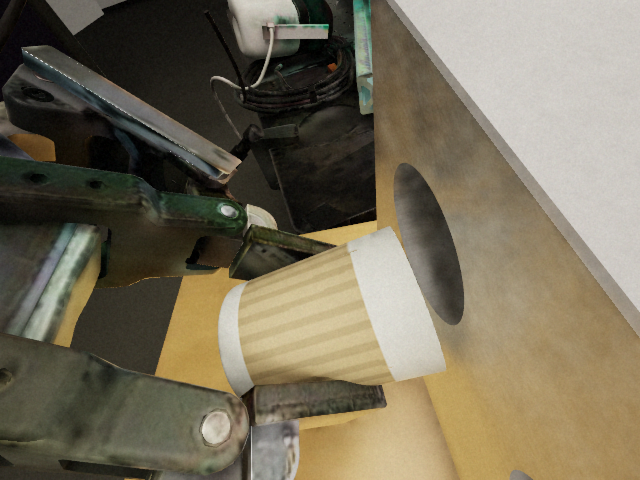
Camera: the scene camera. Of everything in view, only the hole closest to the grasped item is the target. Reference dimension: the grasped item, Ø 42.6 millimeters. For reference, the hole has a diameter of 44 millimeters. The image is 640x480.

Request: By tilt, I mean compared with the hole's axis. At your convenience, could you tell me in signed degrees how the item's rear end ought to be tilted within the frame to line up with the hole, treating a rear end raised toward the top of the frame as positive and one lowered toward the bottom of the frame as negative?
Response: +3°
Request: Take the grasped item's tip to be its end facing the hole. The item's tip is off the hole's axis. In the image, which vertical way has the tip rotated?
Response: Up
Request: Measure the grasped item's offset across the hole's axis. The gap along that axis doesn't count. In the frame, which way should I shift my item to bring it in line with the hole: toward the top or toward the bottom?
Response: top
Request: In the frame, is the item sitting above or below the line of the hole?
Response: Below
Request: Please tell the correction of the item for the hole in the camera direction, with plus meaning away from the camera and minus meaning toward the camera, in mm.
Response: -9 mm
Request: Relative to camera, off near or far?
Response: Far
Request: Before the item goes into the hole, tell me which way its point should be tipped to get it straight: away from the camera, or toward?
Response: Away
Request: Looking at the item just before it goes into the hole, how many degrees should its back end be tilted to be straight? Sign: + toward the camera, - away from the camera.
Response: +6°
